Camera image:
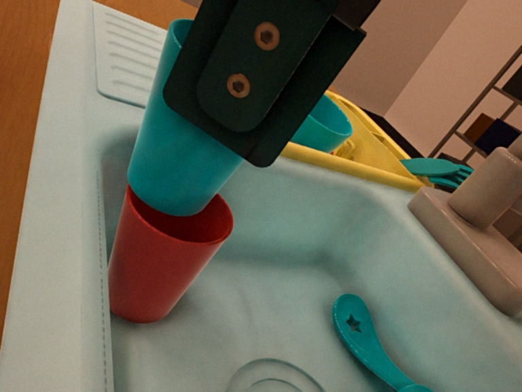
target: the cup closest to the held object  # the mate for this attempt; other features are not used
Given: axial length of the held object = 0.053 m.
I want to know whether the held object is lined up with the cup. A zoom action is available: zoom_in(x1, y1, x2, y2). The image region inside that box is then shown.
zoom_in(0, 50, 280, 330)
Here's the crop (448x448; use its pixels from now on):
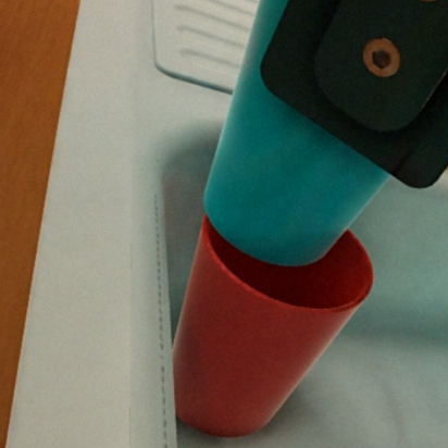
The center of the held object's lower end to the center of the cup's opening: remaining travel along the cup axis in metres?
0.004 m
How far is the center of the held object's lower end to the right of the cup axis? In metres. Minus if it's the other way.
-0.008
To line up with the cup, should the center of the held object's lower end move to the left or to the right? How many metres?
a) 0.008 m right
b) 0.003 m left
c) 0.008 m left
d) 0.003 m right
a
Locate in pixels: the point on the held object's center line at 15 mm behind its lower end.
[296, 168]
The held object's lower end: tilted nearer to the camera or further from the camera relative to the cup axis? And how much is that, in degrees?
4 degrees further
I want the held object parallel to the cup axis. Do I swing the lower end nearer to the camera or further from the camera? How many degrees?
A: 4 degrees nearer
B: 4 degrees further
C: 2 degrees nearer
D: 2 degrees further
A
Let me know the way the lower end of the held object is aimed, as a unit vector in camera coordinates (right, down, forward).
[-0.50, 0.68, 0.53]
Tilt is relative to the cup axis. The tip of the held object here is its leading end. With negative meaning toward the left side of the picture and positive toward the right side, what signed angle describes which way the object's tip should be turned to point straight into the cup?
+3°
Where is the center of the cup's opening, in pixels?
[293, 246]
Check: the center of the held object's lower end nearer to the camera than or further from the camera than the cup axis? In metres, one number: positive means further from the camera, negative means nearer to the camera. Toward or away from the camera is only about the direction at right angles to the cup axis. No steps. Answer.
0.002
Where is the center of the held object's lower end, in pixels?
[270, 216]
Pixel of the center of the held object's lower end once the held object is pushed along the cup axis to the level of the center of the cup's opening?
[265, 227]
